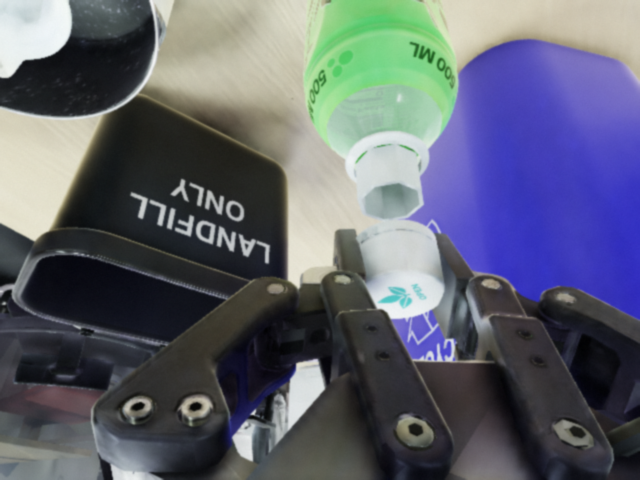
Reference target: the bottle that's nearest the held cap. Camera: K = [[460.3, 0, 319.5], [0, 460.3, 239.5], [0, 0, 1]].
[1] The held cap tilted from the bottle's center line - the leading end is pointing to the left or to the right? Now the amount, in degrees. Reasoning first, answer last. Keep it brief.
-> Leading end at x=393, y=246
20 mm back along its center line: x=399, y=295
If it were straight, that would be at x=398, y=298
The difference has a component of 1.5 px to the right
At about 3.1 px/mm, that's 1.5 / 3.1 = 0.5 mm
Its rear end leans asin(0.5 / 20) = 1° that way, so its leading end points to the left
Answer: Left, 1°
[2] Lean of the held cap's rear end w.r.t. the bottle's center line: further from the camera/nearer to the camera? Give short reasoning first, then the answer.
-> If it were straight, the held cap would be seen about 58° from end-on
It's seen about 52° from end-on
Its rear end leans 58 - 52 = 6° nearer to the camera, so its leading end points further from the camera
Answer: Nearer
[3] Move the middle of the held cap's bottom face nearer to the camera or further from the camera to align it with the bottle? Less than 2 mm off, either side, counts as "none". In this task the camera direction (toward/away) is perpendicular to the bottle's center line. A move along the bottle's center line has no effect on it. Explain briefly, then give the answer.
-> Leading end at x=393, y=246, bottle at x=390, y=202
Gap along the axis ≈ 16.4 mm
Pushed straight on, it lands at x=389, y=209
Its miss has a component of 7.2 px further from the camera
Scale that way ≈ 1.63 px/mm
Offset = 7.2 / 1.63 = 4.4 mm
Answer: Nearer
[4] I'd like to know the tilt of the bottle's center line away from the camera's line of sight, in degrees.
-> 53°
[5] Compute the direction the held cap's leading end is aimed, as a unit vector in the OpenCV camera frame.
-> [0.00, -0.78, 0.63]
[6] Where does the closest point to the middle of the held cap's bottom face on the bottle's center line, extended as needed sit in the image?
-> x=394, y=240
